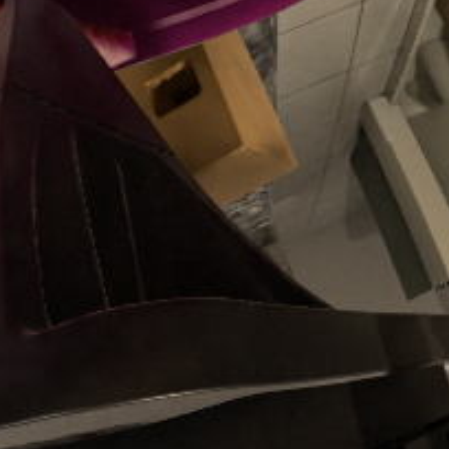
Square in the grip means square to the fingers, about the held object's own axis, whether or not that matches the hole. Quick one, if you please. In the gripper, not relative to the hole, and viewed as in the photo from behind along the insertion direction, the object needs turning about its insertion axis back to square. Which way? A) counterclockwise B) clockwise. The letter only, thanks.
A
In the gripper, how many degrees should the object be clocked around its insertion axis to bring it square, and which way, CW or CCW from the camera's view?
13.5° CCW
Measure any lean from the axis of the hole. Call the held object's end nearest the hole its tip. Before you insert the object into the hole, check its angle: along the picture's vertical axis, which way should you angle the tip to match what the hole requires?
Down
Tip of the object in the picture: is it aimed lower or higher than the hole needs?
higher
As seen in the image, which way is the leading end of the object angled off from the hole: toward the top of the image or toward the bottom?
top
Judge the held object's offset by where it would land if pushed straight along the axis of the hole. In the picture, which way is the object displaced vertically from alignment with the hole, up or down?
Up
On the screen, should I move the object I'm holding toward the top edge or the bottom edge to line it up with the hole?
bottom
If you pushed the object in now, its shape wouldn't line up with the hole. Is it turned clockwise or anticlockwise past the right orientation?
It's turned clockwise past it.
